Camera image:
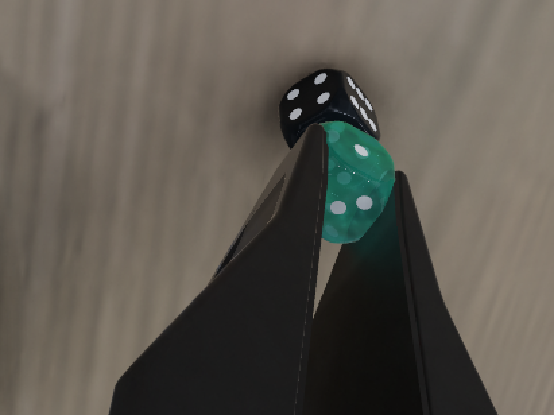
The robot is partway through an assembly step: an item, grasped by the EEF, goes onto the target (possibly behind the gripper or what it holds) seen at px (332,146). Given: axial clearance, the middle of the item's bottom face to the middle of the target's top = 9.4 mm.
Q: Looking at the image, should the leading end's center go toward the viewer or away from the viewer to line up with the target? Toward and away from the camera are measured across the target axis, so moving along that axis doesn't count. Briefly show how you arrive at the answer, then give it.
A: Leading end at (338, 157), target at (332, 146)
Gap along the axis ≈ 9.4 mm
Pushed straight on, it lands at (332, 122)
Its miss has a component of 23.1 px toward the viewer
Scale that way ≈ 4.64 px/mm
Offset = 23.1 / 4.64 = 5.0 mm
Final answer: away
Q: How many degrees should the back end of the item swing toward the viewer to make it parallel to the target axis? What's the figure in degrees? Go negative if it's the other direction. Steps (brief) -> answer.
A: Leading end at (338, 157)
10 mm back along its center line: (338, 192)
If it were straight, that would be at (344, 196)
The difference has a component of 4.6 px toward the viewer
At about 4.95 px/mm, that's 4.6 / 4.95 = 0.9 mm
Its back end leans asin(0.9 / 10) = 5° that way, so its leading end points away from the viewer
Final answer: -5
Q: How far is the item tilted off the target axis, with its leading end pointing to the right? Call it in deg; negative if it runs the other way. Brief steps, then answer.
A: Leading end at (338, 157)
10 mm back along its center line: (338, 192)
If it were straight, that would be at (344, 196)
The difference has a component of 5.3 px to the left
At about 6.23 px/mm, that's 5.3 / 6.23 = 0.9 mm
Its back end leans asin(0.9 / 10) = 5° that way, so its leading end points to the right
Final answer: 5
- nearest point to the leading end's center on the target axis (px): (338, 181)
